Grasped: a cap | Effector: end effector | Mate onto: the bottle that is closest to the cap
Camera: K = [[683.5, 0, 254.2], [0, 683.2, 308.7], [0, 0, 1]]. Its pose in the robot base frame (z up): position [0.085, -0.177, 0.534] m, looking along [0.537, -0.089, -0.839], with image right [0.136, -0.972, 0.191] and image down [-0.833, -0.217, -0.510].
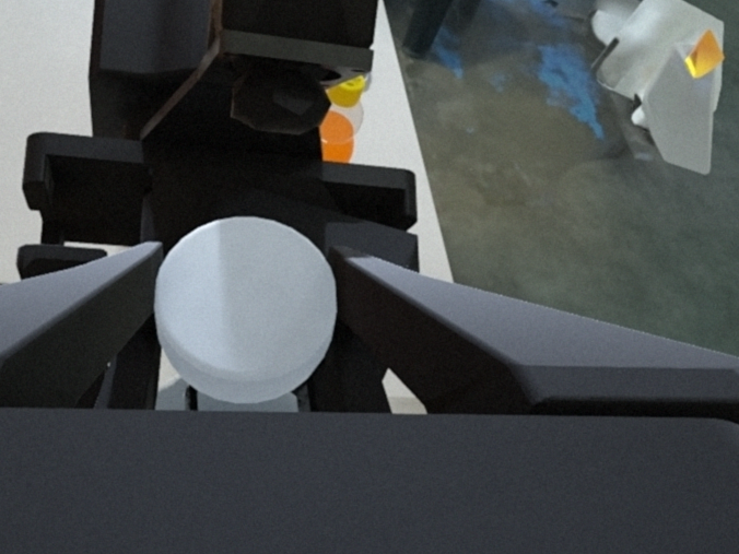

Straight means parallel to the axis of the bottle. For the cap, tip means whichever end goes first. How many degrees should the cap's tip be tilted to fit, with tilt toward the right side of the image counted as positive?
-6°
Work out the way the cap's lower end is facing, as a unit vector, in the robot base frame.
[0.12, -0.14, -0.98]
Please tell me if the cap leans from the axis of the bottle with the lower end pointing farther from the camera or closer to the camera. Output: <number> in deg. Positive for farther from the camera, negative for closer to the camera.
9
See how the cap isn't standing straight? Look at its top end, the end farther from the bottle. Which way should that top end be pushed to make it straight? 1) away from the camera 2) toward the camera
1
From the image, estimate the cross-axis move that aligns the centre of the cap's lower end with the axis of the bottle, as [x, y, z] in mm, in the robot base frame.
[-9.6, -5.1, 0.0]
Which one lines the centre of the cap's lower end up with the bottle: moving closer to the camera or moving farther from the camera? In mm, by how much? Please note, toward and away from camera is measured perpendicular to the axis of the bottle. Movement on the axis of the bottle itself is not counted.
8.4 mm closer
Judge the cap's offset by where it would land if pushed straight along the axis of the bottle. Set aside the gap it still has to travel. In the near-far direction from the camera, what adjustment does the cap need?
Move it nearer the camera.
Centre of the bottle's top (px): (254, 401)
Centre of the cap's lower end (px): (244, 322)
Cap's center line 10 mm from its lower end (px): (246, 297)
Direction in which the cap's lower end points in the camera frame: [-0.04, 0.43, 0.90]
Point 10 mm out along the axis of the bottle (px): (265, 377)
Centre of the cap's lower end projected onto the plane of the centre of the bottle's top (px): (234, 349)
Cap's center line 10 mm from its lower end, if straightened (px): (255, 292)
